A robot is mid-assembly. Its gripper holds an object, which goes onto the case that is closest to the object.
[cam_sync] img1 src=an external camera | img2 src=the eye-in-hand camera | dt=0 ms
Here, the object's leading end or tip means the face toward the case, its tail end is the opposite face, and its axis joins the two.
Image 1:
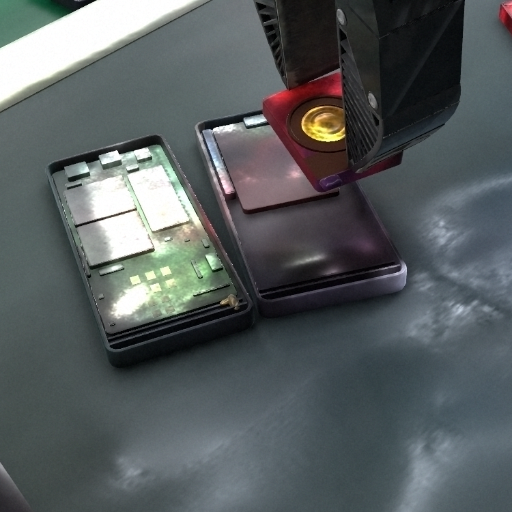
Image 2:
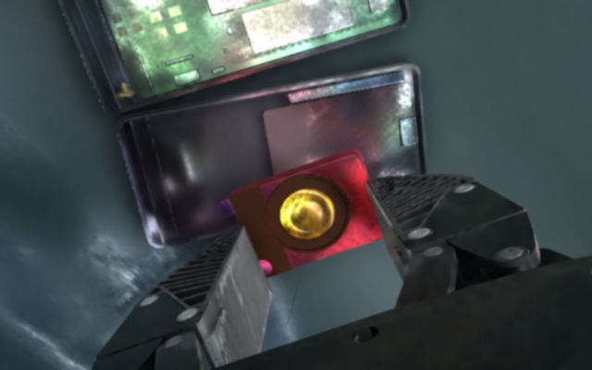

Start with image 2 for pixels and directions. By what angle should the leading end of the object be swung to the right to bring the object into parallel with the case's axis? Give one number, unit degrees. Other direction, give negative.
-9

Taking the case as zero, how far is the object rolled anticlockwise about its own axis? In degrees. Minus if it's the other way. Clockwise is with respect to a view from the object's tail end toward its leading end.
10

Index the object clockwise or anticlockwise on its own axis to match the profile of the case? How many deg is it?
clockwise, 10°

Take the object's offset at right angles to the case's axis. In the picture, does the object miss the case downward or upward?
It misses downward in the picture.

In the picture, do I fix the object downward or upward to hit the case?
Fix it upward in the picture.
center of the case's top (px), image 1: (288, 188)
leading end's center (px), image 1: (330, 137)
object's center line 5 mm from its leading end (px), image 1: (330, 126)
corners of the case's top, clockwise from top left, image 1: (191, 122), (312, 97), (412, 272), (258, 306)
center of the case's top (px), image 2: (284, 157)
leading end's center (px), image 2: (307, 210)
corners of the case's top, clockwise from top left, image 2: (111, 119), (420, 60), (431, 188), (149, 252)
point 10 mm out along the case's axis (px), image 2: (288, 163)
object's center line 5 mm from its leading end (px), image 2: (308, 215)
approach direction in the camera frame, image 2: [-0.18, -0.28, 0.94]
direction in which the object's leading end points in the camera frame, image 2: [-0.02, -0.30, 0.95]
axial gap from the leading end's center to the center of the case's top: 16 mm
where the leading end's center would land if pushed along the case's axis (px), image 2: (299, 196)
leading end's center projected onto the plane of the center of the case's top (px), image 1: (330, 174)

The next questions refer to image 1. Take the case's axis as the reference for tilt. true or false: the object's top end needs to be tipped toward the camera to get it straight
false

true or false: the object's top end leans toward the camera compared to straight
true
